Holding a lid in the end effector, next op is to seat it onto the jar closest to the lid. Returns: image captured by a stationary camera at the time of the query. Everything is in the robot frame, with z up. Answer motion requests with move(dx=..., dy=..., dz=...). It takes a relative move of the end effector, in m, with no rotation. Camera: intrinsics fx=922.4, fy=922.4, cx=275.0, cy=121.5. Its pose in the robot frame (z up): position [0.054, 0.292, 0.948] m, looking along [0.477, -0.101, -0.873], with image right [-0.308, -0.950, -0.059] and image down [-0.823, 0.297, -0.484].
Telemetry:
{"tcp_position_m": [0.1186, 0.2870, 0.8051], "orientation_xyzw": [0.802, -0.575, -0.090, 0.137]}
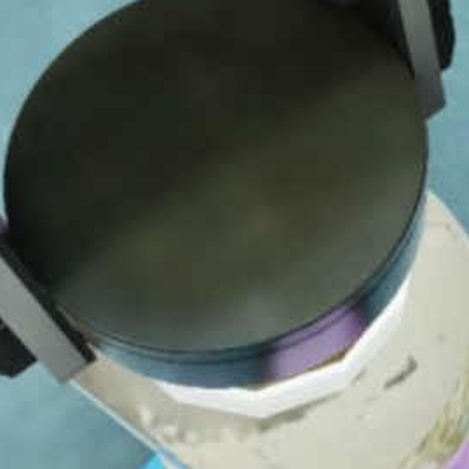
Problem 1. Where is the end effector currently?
[0.1186, 0.2870, 0.8051]
